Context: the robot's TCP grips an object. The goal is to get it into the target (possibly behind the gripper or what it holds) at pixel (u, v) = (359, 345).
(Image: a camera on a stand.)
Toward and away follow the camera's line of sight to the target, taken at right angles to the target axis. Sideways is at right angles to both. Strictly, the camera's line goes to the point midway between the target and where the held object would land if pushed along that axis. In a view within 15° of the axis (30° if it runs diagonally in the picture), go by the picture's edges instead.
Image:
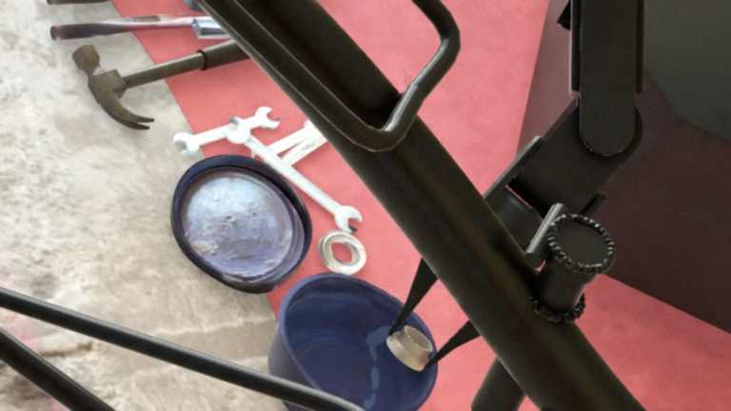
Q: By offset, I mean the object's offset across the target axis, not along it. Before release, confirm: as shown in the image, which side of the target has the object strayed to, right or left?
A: Right
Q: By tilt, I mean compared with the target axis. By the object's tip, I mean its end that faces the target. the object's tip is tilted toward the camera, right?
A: yes
